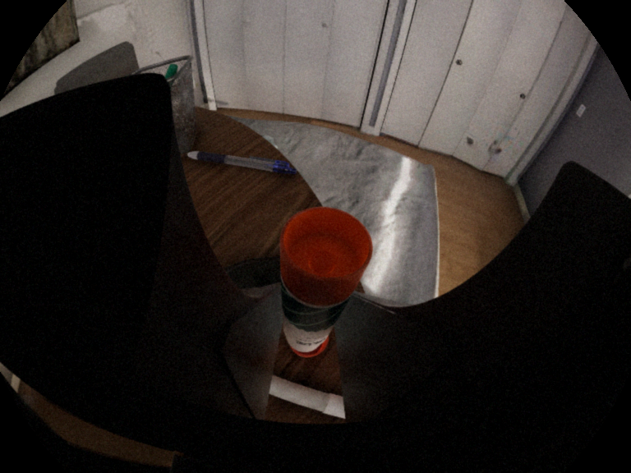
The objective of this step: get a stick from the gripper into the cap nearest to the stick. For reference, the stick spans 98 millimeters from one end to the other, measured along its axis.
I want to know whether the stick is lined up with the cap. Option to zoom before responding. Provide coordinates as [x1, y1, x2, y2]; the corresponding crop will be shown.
[250, 280, 360, 390]
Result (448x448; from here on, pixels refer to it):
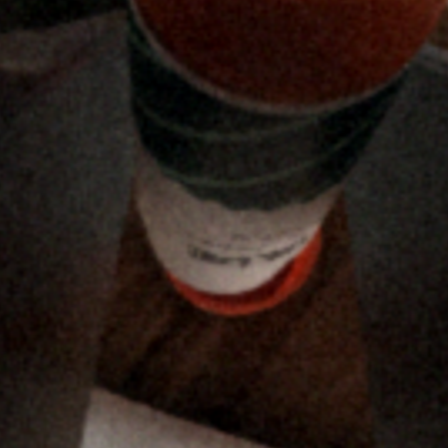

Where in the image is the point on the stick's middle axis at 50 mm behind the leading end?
(252, 102)

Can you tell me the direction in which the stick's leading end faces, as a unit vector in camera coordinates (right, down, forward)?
[-0.11, 0.63, 0.77]

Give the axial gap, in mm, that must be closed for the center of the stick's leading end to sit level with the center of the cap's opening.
Hard to tell when looking along the axis: probably 0 to 7 mm. A side view would settle it.

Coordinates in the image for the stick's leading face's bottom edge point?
(222, 293)

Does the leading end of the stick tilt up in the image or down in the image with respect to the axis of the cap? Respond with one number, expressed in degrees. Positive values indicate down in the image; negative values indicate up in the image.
+8

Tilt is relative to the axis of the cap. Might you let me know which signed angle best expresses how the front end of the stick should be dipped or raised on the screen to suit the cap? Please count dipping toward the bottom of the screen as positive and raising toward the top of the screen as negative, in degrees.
-8°

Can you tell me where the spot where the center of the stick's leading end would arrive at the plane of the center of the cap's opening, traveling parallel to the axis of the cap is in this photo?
(221, 224)

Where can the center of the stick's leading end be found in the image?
(222, 221)

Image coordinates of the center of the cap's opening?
(238, 230)

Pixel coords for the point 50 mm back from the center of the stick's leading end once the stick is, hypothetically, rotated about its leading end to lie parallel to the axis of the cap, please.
(239, 164)

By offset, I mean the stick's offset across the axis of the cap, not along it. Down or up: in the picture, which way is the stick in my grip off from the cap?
up

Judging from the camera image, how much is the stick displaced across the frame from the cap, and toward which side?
3 mm toward the left

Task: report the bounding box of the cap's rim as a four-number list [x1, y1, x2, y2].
[162, 157, 314, 304]

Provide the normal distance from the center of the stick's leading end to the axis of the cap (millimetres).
3 mm

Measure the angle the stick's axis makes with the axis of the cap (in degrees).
8°
